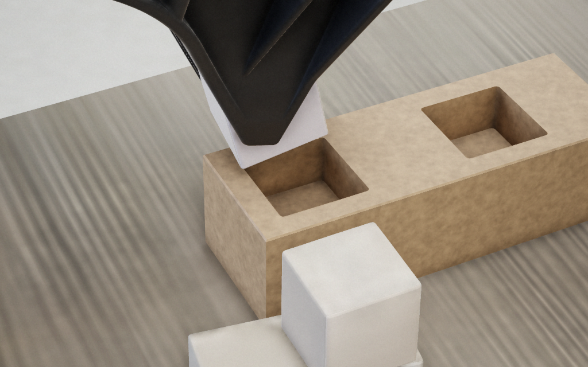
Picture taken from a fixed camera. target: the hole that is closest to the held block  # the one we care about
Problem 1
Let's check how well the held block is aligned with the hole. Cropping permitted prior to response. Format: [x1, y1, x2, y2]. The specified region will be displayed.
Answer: [130, 0, 480, 350]
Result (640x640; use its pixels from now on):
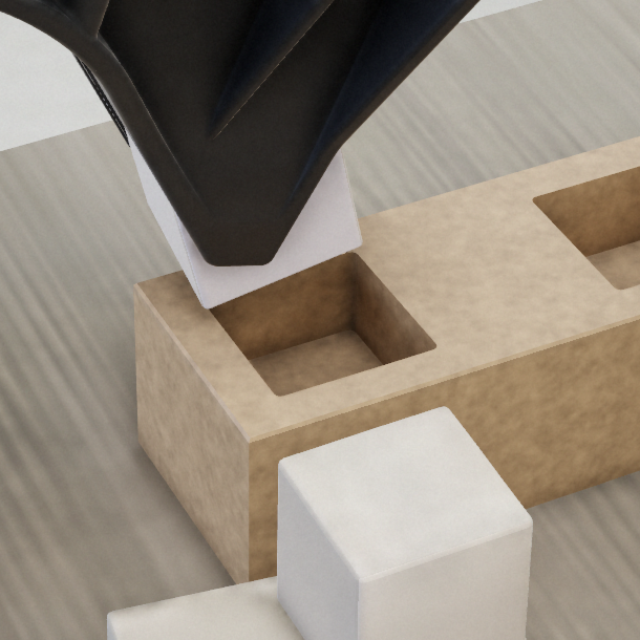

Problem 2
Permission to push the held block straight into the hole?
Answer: Not yet. Tilt the held block's rear end 10° to the right and 11° away from the viewer, pivoting on its lower end. Turn it 6° anticlockwise, as seen from its rear end. Shift the held block 11.0 mm to the right and 16.5 mm toward the viewer. Then push it straight in.

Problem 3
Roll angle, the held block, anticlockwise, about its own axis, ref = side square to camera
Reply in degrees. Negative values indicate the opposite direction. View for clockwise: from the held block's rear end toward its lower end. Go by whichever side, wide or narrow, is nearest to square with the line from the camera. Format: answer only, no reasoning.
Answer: 10
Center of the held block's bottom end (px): (253, 222)
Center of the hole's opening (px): (317, 321)
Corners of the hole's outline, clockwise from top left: (199, 296), (356, 249), (439, 347), (276, 398)
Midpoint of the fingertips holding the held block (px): (198, 208)
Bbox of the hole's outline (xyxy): [199, 249, 439, 398]
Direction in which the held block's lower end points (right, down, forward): [0.17, 0.63, 0.76]
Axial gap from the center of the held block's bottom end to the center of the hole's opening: 8.4 mm
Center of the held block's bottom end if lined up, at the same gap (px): (318, 282)
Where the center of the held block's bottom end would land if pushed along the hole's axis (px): (253, 261)
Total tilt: 15°
